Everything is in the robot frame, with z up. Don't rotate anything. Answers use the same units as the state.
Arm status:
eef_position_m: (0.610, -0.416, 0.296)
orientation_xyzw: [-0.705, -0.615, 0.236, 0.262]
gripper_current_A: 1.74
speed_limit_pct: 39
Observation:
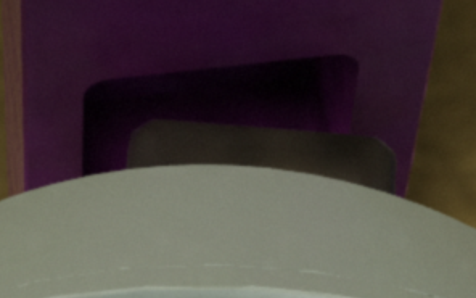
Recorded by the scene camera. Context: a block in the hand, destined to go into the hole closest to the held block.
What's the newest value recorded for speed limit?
39%
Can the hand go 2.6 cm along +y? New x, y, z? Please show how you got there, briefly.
Now at (0.610, -0.416, 0.296)
Move by (0.000, 0.026, 0.000)
x: 0.610 + 0.000 = 0.610
y: -0.416 + 0.026 = -0.390
z: 0.296 + 0.000 = 0.296
Final answer: (0.610, -0.390, 0.296)
